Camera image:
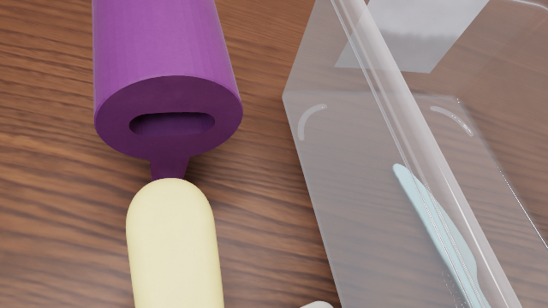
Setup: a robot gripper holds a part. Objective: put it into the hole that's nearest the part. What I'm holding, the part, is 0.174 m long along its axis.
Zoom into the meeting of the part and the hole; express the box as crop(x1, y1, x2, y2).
crop(0, 58, 250, 308)
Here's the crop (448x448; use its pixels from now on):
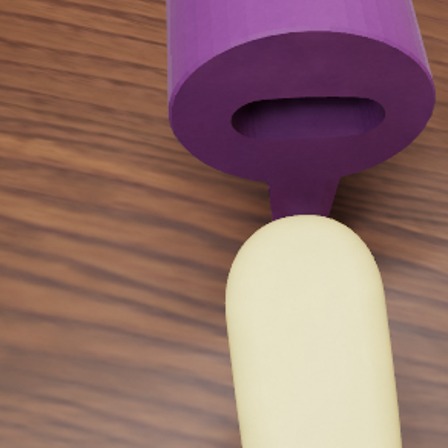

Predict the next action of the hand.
Shift the part 4.4 mm right and 4.0 mm away from the camera. Then slide it straight in.

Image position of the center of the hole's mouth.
(311, 118)

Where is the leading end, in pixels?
(297, 218)

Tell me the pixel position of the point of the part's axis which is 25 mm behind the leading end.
(317, 378)

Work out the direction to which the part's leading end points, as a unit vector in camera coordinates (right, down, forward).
[-0.25, -0.86, 0.44]

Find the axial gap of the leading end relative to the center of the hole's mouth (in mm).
21.5 mm

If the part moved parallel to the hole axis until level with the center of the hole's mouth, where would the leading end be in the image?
(283, 108)

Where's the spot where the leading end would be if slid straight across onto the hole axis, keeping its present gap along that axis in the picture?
(327, 225)

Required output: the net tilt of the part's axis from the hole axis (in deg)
1.4 degrees
